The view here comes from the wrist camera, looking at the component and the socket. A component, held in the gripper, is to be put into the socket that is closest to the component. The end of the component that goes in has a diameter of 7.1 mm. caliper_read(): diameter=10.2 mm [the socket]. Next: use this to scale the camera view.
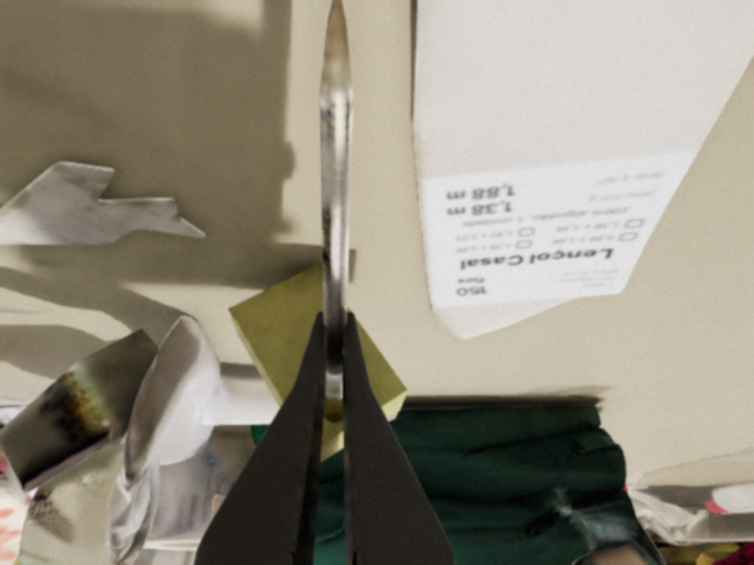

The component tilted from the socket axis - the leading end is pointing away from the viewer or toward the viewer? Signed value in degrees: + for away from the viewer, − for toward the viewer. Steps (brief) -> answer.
If it were straight, the component would be seen about 19° from end-on
It's seen about 36° from end-on
Its rear end leans 36 - 19 = 17° away from the viewer, so its leading end points toward the viewer
Answer: -17
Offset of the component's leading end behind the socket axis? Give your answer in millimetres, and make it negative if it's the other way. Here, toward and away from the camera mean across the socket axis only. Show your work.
Leading end at x=334, y=392, socket at x=335, y=409
Gap along the axis ≈ 21.9 mm
Pushed straight in, it lands at x=334, y=410
Its miss has a component of 1.6 px toward the viewer
Scale that way ≈ 2.51 px/mm
Offset = 1.6 / 2.51 = 0.6 mm
Answer: -0.6
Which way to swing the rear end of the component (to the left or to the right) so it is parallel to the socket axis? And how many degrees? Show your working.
Leading end at x=334, y=392
50 mm back along its center line: x=335, y=288
If it were straight, that would be at x=337, y=330
The difference has a component of 3.8 px to the left
At about 3.59 px/mm, that's 3.8 / 3.59 = 1.1 mm
Its rear end leans asin(1.1 / 50) = 1° that way, so its leading end points to the right
Answer: 1° right
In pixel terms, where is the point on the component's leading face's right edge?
x=345, y=392
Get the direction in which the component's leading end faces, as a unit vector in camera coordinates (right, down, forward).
[-0.06, 0.74, 0.67]
